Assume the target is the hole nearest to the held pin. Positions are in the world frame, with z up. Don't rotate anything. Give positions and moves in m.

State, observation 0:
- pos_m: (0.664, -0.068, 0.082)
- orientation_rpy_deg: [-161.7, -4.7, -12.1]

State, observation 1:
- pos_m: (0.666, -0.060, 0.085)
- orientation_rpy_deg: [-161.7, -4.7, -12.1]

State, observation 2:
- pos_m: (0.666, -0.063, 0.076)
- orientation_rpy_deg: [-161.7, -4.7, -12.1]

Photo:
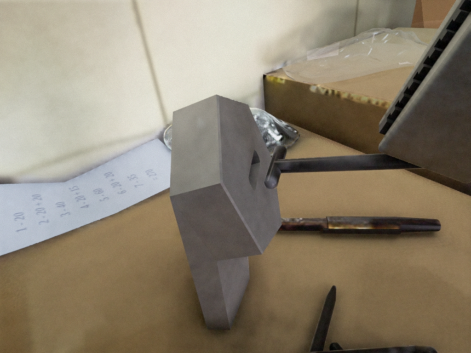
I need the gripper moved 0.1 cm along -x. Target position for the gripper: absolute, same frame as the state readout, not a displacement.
(0.665, -0.063, 0.076)
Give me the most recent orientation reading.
[-161.7, -4.7, -12.1]
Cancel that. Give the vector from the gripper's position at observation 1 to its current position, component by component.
(0.000, -0.003, -0.009)
